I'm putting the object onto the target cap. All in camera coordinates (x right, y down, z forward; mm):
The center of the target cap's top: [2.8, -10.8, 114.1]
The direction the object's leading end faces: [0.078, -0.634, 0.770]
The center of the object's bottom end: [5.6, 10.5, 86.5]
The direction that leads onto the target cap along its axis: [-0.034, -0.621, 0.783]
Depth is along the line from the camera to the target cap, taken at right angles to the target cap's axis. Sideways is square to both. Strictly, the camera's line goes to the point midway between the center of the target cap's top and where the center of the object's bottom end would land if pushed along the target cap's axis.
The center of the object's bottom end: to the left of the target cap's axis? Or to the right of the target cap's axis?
Right
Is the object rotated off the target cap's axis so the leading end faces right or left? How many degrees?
6 degrees right
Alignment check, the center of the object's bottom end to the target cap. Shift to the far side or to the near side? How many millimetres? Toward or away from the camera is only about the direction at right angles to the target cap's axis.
0 mm
